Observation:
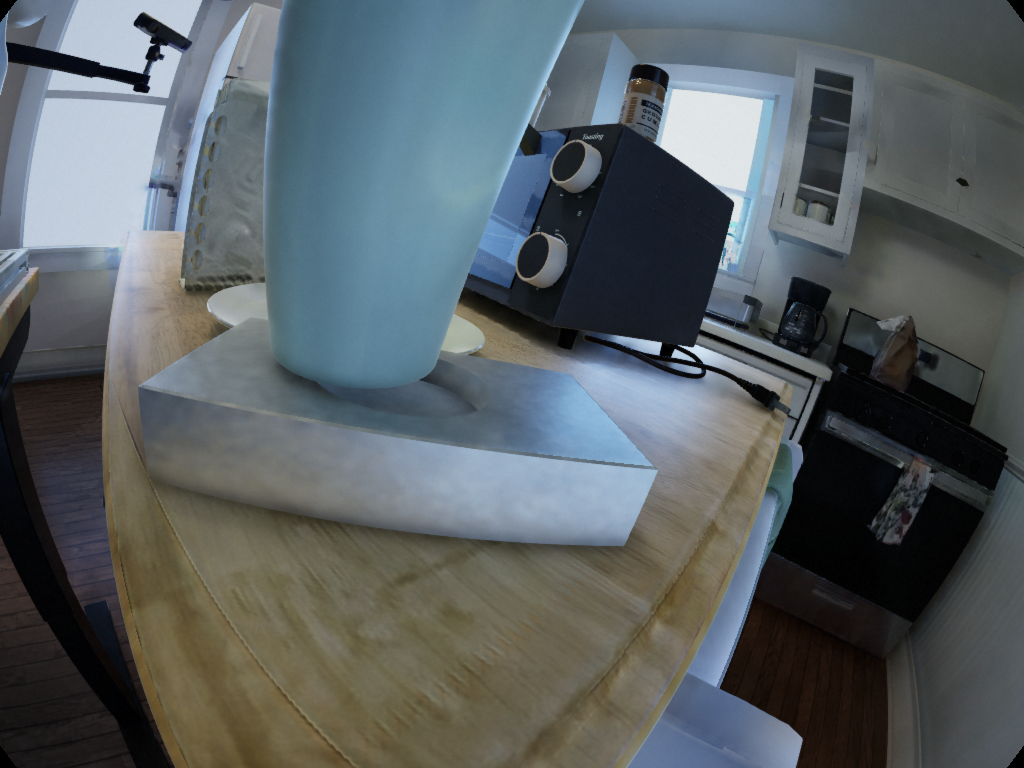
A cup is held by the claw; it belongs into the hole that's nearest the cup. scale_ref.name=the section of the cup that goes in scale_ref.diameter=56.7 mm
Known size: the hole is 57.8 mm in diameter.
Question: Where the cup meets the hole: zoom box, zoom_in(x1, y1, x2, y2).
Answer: zoom_in(40, 0, 660, 620)
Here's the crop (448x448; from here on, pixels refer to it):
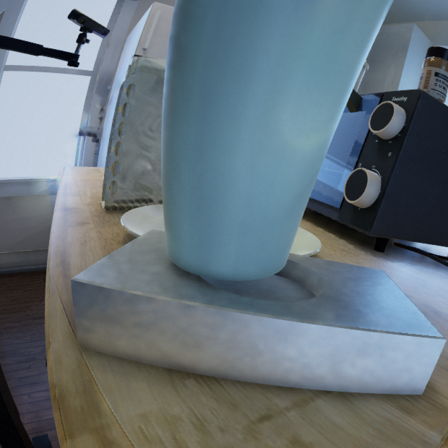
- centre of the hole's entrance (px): (261, 271)
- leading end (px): (226, 252)
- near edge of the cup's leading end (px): (219, 280)
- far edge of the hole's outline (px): (261, 252)
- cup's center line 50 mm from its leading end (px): (244, 138)
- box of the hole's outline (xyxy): [195, 250, 325, 301]
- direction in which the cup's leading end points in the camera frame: [-0.24, 0.88, 0.40]
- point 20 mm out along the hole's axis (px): (269, 227)
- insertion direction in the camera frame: [-0.24, 0.92, 0.30]
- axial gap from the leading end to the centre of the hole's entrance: 4.4 mm
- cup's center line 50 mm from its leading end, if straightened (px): (247, 139)
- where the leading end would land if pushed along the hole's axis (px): (225, 261)

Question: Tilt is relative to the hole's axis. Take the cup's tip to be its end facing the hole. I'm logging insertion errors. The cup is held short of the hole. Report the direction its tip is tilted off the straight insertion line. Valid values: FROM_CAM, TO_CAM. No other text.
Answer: FROM_CAM

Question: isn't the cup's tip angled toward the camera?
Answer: no

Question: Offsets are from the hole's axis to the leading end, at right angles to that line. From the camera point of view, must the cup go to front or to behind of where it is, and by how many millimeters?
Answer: To front, 6.0 mm

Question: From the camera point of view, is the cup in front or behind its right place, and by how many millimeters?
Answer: Behind, 6.0 mm

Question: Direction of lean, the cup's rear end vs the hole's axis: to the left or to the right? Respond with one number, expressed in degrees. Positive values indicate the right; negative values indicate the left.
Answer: -1
